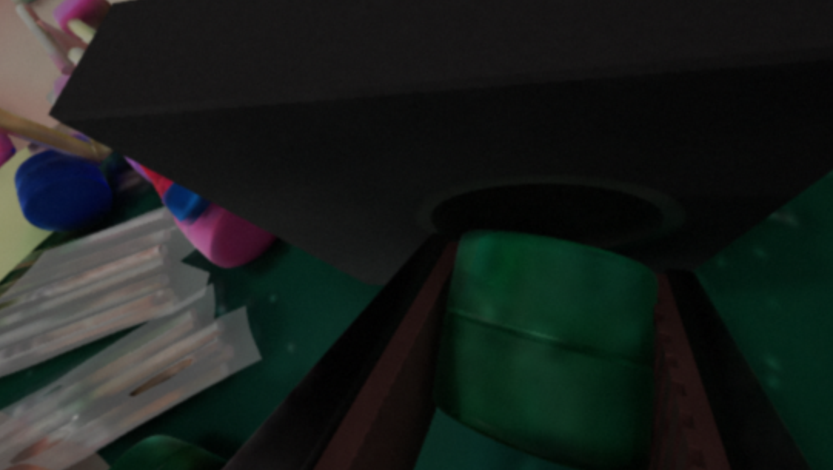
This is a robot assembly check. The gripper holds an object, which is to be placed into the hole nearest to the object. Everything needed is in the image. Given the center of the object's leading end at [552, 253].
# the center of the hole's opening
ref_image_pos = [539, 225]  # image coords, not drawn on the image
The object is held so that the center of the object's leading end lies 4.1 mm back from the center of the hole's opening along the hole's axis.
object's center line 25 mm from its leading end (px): [530, 418]
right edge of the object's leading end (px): [656, 274]
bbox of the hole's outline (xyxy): [430, 183, 663, 252]
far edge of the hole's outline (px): [541, 252]
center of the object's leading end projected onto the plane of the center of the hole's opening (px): [550, 229]
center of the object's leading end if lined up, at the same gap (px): [540, 248]
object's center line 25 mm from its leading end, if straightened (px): [563, 428]

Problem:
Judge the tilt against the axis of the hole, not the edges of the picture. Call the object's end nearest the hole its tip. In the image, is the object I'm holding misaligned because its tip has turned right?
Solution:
Yes

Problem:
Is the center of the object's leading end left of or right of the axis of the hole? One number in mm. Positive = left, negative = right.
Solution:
-1.9

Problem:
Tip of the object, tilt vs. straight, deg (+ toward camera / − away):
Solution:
5°

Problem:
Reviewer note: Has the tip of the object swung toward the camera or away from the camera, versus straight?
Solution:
The tip has swung 5° toward the camera.

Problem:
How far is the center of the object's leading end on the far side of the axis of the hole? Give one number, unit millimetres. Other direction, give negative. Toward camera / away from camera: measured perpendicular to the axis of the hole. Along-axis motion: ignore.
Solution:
2.6
